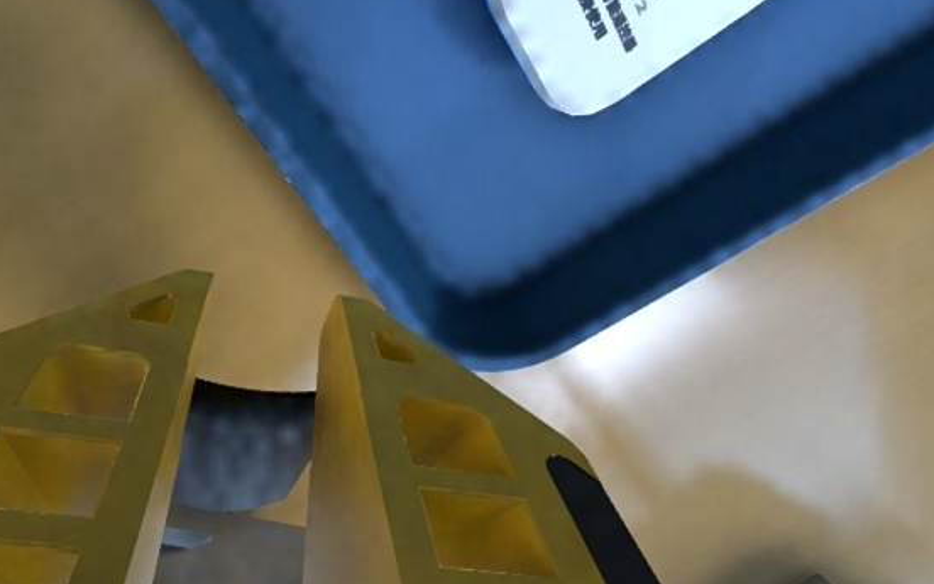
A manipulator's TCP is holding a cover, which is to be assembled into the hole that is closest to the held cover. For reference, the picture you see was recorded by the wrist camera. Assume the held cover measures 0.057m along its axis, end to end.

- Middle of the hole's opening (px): (138, 537)
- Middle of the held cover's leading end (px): (209, 496)
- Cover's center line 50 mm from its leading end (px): (235, 407)
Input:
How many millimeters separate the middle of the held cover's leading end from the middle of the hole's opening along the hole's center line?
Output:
Unclear when looking along the axis: probably 4 to 21 mm. A look from the side would settle it.
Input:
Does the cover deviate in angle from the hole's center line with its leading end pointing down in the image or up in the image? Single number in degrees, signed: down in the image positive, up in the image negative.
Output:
2
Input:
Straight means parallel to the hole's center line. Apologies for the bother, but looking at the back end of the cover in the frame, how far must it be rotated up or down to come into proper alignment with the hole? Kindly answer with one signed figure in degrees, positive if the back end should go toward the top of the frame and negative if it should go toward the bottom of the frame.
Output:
-2°
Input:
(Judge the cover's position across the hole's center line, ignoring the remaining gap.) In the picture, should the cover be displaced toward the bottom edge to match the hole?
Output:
Yes
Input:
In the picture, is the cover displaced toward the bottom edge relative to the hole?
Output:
No
